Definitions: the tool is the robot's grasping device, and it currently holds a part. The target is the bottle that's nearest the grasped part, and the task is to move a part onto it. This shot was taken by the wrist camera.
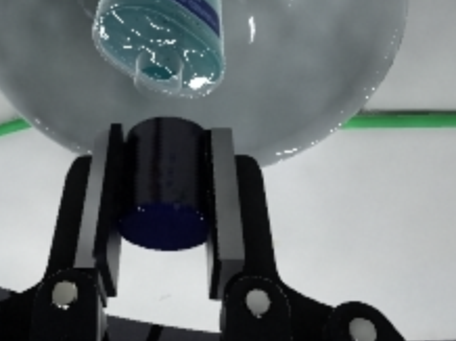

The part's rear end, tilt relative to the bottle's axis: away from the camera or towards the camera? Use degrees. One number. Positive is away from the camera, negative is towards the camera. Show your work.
Leading end at (168, 142)
20 mm back along its center line: (166, 206)
If it were straight, that would be at (164, 204)
The difference has a component of 2.0 px away from the camera
At about 2.12 px/mm, that's 2.0 / 2.12 = 0.9 mm
Its rear end leans asin(0.9 / 20) = 3° that way, so its leading end points towards the camera
So: 3
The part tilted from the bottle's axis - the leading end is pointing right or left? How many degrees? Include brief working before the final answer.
Leading end at (168, 142)
20 mm back along its center line: (166, 206)
If it were straight, that would be at (164, 204)
The difference has a component of 1.8 px right
At about 3.96 px/mm, that's 1.8 / 3.96 = 0.5 mm
Its rear end leans asin(0.5 / 20) = 1° that way, so its leading end points left
So: 1 deg left
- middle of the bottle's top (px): (159, 64)
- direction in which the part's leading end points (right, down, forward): [0.04, -0.72, 0.69]
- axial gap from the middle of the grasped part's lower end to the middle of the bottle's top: 32.2 mm
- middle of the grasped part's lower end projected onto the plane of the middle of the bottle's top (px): (172, 65)
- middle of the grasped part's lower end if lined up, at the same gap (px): (152, 140)
